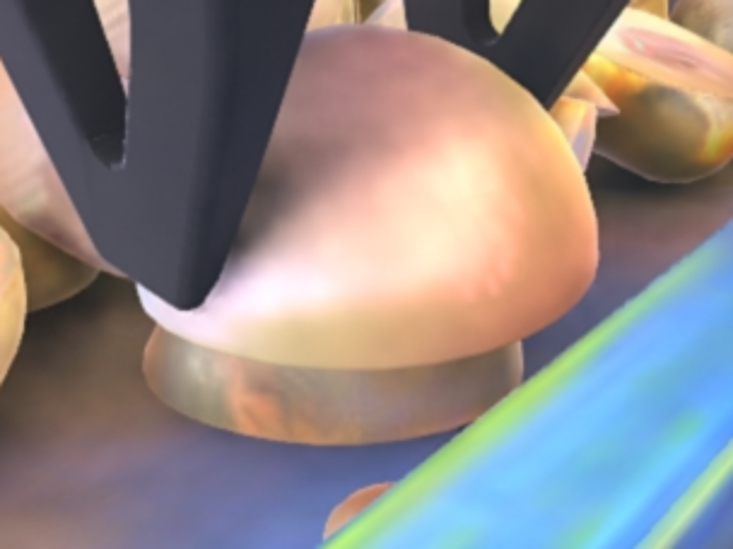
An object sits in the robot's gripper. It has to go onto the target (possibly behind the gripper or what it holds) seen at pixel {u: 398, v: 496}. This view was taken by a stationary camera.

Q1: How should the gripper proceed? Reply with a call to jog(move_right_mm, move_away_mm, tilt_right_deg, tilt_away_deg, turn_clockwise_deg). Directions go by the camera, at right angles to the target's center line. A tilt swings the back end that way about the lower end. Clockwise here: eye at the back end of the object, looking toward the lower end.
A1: jog(1.3, -0.8, 0, -1, 0)
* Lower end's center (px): [370, 260]
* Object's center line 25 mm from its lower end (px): [352, 40]
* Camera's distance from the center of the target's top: 14.5 cm
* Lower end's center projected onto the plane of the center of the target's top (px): [389, 493]
